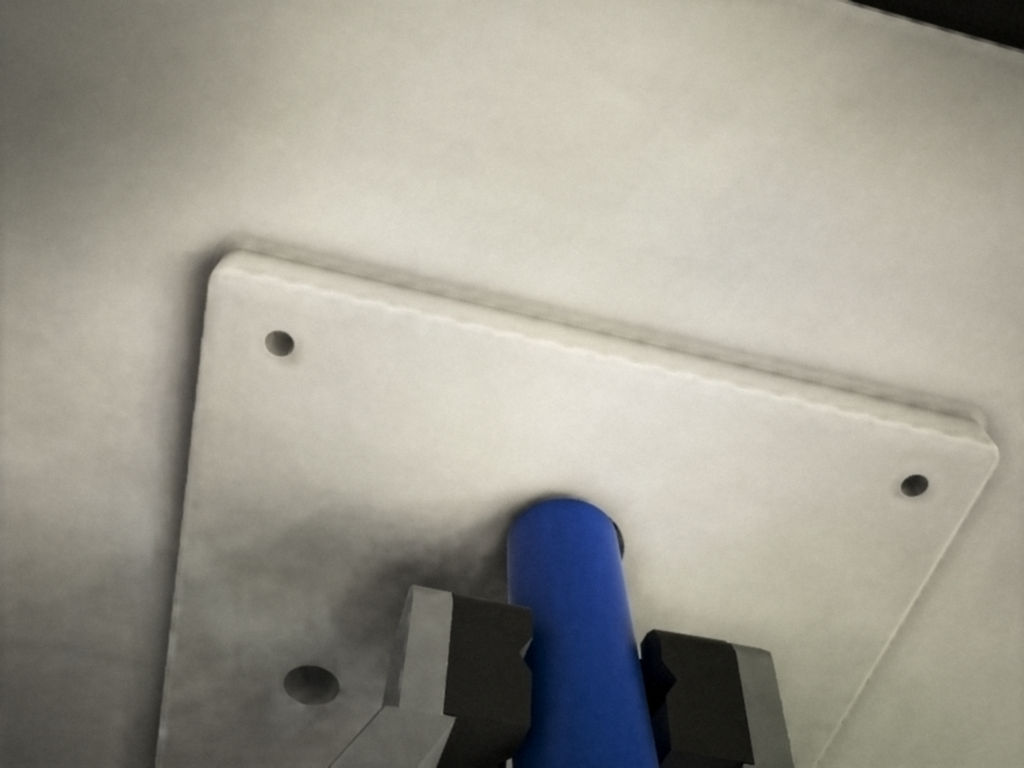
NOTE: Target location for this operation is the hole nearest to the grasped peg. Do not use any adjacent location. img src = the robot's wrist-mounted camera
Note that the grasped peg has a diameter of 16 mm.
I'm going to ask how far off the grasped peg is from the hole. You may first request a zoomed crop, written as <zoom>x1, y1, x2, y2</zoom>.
<zoom>360, 308, 820, 768</zoom>
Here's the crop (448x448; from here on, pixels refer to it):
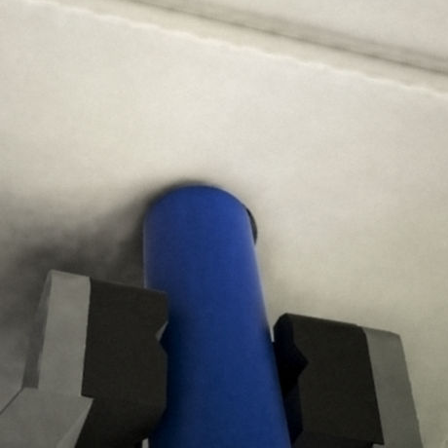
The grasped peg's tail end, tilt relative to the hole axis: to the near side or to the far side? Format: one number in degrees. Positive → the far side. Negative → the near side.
0
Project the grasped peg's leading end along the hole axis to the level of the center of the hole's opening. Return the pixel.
(196, 220)
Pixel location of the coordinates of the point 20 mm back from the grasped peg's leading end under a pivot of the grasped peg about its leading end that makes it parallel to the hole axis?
(202, 323)
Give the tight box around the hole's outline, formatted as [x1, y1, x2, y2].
[143, 190, 255, 278]
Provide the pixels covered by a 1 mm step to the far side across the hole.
5.2
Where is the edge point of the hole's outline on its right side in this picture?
(256, 232)
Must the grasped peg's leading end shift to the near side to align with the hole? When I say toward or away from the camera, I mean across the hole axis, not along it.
No
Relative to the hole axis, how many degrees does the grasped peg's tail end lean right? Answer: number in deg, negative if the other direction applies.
+2
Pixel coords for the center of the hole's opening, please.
(199, 236)
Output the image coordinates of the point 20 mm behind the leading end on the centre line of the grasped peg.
(206, 323)
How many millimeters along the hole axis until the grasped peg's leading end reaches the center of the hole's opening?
1.6 mm
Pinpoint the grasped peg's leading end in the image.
(196, 227)
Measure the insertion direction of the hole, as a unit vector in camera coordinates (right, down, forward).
[0.01, -0.49, 0.87]
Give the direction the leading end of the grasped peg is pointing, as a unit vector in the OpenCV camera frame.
[-0.02, -0.49, 0.87]
